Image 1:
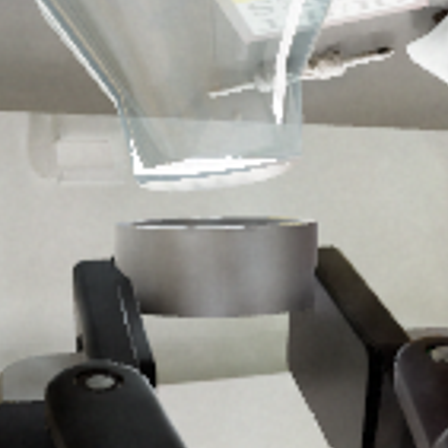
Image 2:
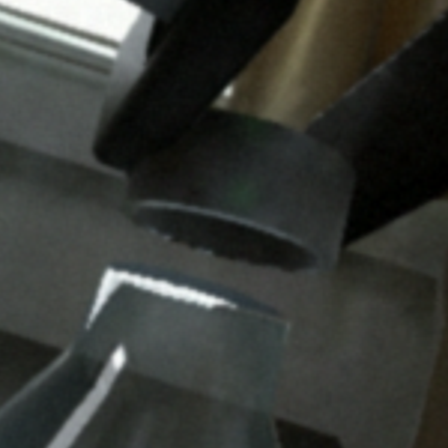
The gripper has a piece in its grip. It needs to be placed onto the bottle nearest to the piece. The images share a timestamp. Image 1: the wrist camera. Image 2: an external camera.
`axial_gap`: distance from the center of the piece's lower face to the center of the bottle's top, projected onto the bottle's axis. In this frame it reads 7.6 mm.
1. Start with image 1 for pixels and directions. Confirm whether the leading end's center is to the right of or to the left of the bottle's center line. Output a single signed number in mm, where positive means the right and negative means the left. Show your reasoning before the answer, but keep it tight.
Leading end at (215, 221), bottle at (219, 169)
Gap along the axis ≈ 7.6 mm
Pushed straight on, it lands at (208, 171)
Its miss has a component of 11.0 px to the left
Scale that way ≈ 6.8 px/mm
Offset = 11.0 / 6.8 = 1.6 mm
=> -1.6
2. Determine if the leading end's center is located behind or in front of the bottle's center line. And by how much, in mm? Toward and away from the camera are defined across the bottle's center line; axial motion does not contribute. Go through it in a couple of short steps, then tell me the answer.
Image 1: leading end at (215, 221), bottle at (219, 169)
Image 2: leading end at (226, 240), bottle at (199, 292)
Let g be the gap along the axis, d the offset away from image 1's camera, and s the offset to the right in image 1
s ≈ -1.6 mm
In image 1 it looks 7.4 mm out along the axis: 0.97 g + 0.23 d = 7.4
In image 2 it looks 1.2 mm across the axis (right is positive): -0.57 d - 0.82 s = 1.2
Solving: g = 7.6 mm, d = 0.2 mm
=> 0.2 mm behind
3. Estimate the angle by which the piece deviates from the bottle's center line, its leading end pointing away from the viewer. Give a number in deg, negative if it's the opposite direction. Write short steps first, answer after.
If it were straight, the piece would be seen about 79° from end-on
It's seen about 93° from end-on
Its tail end leans 93 - 79 = 14° away from the viewer, so its leading end points toward the viewer
=> -14
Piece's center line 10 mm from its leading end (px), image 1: (216, 290)
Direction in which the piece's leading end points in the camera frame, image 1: [-0.02, -1.00, 0.02]
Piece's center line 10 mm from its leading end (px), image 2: (245, 171)
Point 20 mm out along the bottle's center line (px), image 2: (246, 148)
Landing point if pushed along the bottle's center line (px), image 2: (208, 294)
